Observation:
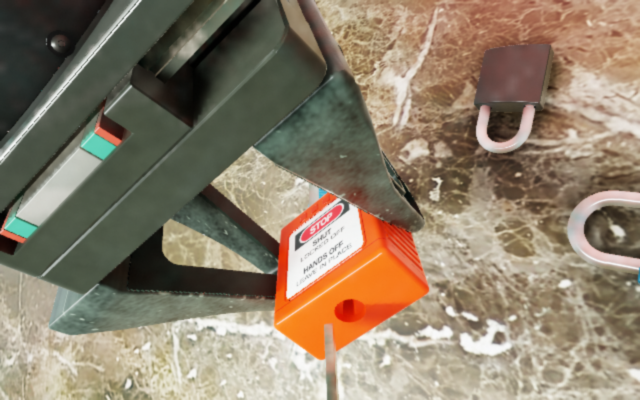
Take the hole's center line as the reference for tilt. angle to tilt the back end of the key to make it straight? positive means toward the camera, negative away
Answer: -4°
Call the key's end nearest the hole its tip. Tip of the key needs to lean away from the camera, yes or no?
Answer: No
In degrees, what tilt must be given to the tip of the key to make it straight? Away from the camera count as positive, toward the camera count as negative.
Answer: -4°
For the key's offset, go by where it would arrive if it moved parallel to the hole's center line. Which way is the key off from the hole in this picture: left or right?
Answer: left
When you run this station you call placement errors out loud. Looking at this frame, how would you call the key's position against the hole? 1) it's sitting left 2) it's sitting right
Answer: 1
